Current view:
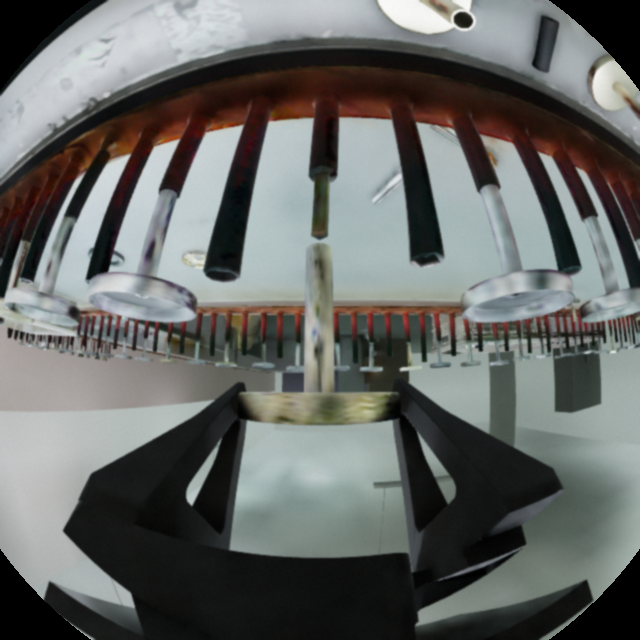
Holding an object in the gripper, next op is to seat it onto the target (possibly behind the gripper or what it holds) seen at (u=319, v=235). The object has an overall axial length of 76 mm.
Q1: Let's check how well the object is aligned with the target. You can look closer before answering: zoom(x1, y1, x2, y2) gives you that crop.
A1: zoom(270, 220, 370, 320)
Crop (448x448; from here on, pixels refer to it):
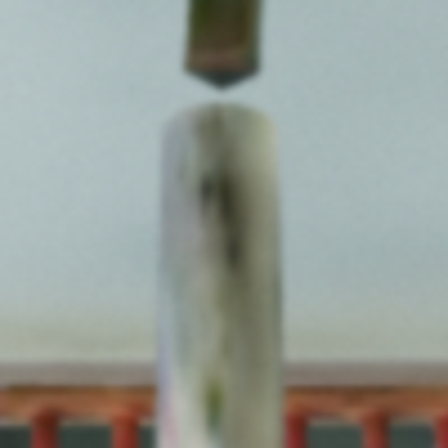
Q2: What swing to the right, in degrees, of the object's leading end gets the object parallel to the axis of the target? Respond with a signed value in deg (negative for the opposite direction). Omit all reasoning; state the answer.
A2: +1
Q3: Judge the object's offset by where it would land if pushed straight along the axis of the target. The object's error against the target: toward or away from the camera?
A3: Away
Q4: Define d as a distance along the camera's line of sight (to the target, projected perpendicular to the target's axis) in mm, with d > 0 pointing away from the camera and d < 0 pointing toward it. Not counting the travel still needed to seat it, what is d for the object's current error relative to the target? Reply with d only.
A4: 2.7
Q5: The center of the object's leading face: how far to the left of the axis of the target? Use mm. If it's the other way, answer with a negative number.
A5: +0.2
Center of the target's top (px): (222, 71)
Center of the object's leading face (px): (220, 134)
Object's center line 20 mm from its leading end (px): (220, 305)
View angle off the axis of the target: 59°
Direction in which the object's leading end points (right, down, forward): [0.00, -0.96, 0.29]
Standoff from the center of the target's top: 6.2 mm
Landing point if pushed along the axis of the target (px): (220, 84)
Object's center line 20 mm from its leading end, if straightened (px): (217, 310)
